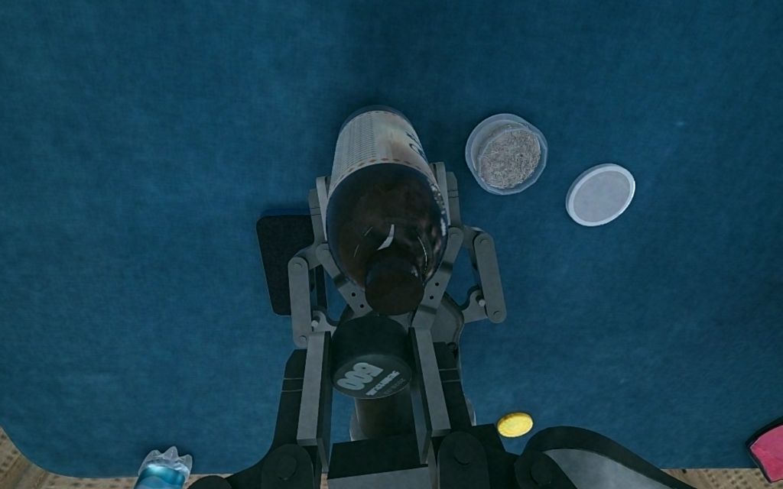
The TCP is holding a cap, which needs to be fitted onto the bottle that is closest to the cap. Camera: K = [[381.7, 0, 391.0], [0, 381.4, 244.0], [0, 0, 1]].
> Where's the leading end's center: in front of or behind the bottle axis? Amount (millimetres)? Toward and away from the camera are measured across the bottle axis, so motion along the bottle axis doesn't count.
Behind, 4.4 mm
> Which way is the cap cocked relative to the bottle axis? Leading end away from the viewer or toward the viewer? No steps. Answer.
Toward
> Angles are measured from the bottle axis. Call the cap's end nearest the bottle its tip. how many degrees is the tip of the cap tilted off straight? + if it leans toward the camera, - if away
+8°
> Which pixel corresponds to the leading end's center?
(369, 339)
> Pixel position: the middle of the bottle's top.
(394, 293)
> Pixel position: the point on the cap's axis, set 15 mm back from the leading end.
(371, 377)
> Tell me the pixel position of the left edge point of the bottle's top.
(364, 296)
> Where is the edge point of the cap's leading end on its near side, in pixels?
(367, 315)
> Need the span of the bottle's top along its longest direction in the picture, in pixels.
59 px
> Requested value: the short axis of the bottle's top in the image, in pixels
46 px
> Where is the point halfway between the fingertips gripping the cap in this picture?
(370, 359)
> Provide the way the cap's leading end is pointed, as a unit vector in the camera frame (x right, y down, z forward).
[-0.08, -0.64, 0.76]
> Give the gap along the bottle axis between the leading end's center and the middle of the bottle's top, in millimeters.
19.6 mm
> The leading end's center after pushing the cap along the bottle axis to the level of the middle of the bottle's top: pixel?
(368, 304)
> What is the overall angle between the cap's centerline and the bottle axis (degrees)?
8°
